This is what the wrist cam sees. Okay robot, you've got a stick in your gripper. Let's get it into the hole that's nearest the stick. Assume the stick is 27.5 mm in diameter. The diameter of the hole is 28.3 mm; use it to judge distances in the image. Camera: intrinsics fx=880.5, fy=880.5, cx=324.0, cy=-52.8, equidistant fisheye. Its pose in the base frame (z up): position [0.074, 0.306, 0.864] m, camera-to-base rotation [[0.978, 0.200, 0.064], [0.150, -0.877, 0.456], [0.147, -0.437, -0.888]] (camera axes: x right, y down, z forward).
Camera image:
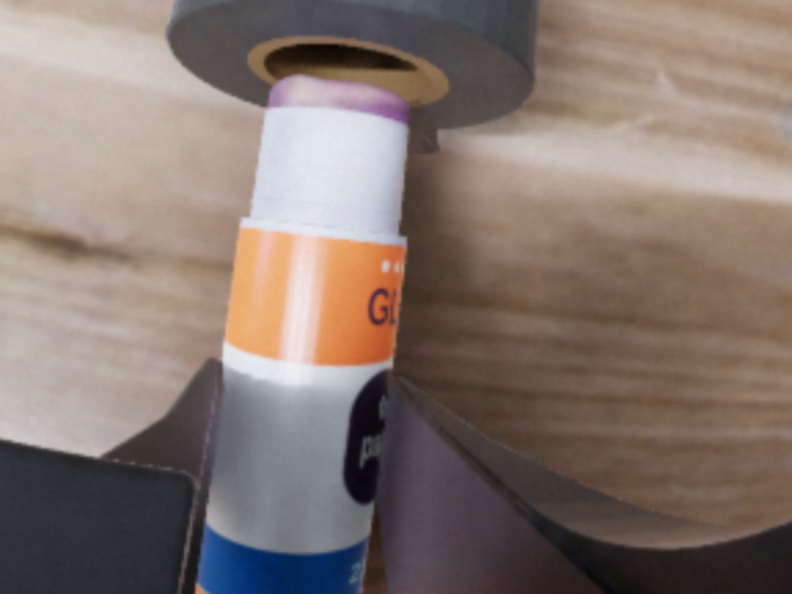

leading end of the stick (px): [340, 87]
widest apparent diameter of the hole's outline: 170 px
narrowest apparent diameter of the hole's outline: 56 px
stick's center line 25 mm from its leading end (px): [322, 234]
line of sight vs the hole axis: 71°
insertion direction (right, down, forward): [0.15, -0.88, 0.46]
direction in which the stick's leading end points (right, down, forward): [0.12, -0.93, 0.34]
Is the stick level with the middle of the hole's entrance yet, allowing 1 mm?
yes
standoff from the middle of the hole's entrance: 1.0 mm
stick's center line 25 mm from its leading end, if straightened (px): [318, 232]
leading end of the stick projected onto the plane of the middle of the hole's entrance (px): [341, 82]
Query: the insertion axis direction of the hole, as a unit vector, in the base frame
[0.00, 1.00, 0.00]
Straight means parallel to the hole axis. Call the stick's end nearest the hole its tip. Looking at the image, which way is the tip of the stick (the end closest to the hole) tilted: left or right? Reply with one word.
left
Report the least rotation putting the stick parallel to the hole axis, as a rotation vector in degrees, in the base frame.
[-7, 0, -3]
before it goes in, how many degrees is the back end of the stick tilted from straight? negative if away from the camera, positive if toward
-8°
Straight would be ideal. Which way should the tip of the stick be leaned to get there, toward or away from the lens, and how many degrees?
Away from the lens, 8°
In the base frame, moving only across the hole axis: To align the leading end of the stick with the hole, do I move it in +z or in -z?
+z
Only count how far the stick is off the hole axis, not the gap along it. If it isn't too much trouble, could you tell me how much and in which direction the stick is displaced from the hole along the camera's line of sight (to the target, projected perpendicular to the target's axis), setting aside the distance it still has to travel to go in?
3.7 mm away from the camera
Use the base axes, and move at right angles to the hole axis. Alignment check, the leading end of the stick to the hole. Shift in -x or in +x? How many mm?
0.5 mm +x
